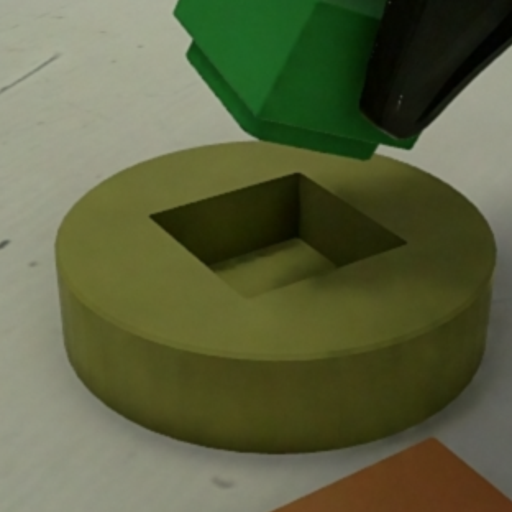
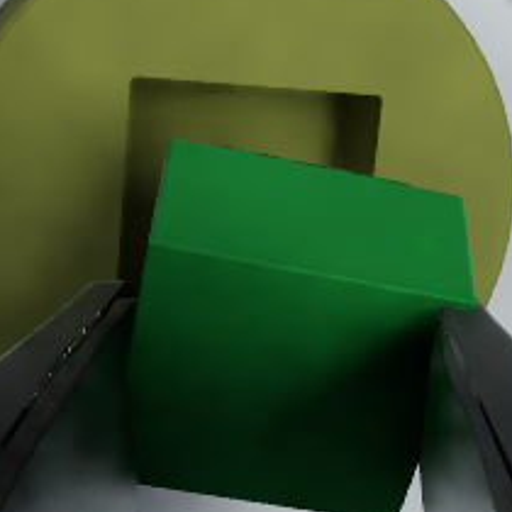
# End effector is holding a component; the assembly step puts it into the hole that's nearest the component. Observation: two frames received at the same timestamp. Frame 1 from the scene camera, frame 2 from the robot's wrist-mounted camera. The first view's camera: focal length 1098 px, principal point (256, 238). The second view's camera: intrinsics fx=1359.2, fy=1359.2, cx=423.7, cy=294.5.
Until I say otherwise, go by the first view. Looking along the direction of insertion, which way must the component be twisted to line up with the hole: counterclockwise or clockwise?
counterclockwise
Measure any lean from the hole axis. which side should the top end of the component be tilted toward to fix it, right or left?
left
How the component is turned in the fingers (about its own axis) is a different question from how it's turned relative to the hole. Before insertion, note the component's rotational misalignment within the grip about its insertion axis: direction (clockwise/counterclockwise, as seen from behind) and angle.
Clockwise, 13°
